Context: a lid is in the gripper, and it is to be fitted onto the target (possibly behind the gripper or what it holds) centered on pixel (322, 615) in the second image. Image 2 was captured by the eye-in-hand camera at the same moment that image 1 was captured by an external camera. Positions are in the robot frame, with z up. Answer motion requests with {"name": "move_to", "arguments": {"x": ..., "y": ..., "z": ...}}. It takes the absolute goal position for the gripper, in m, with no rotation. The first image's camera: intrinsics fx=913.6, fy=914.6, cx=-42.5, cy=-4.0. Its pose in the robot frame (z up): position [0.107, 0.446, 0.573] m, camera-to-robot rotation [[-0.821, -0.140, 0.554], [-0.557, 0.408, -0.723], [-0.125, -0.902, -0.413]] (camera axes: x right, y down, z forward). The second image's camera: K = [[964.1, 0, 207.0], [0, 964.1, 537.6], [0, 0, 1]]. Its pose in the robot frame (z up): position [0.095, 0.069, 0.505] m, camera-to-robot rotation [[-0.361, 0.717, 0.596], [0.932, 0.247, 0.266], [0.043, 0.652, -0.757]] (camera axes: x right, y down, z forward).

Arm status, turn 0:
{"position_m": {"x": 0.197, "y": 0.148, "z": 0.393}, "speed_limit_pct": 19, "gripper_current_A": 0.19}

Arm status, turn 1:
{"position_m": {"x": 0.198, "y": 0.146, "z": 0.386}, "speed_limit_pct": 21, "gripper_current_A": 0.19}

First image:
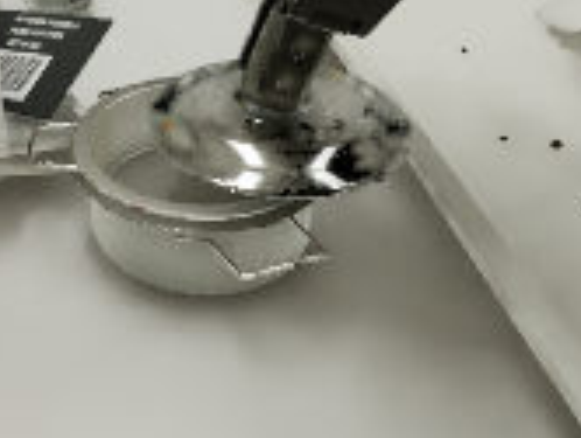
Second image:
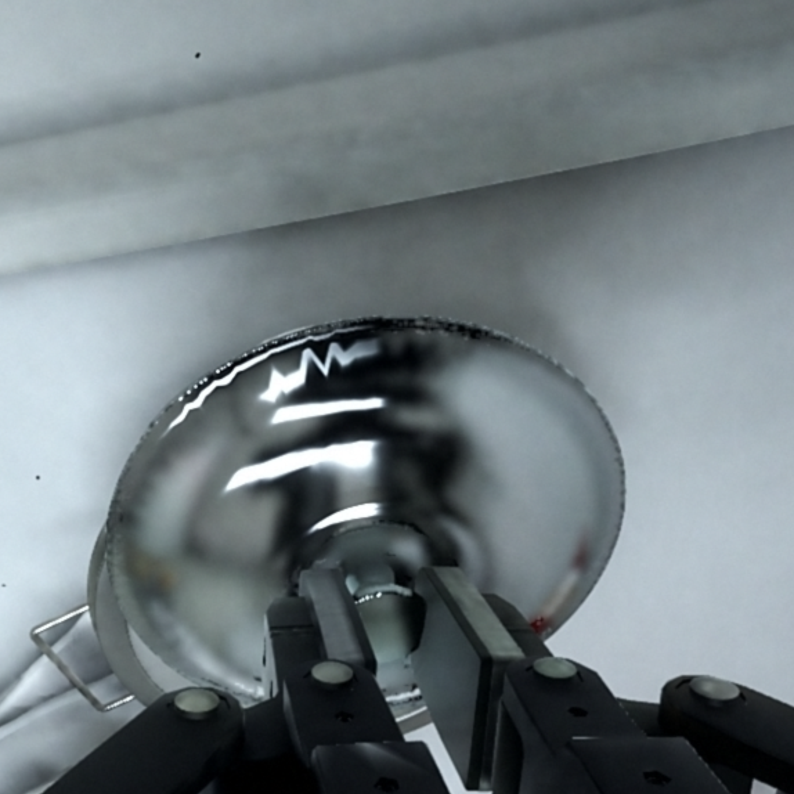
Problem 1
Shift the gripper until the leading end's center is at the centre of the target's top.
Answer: {"name": "move_to", "arguments": {"x": 0.226, "y": 0.153, "z": 0.375}}
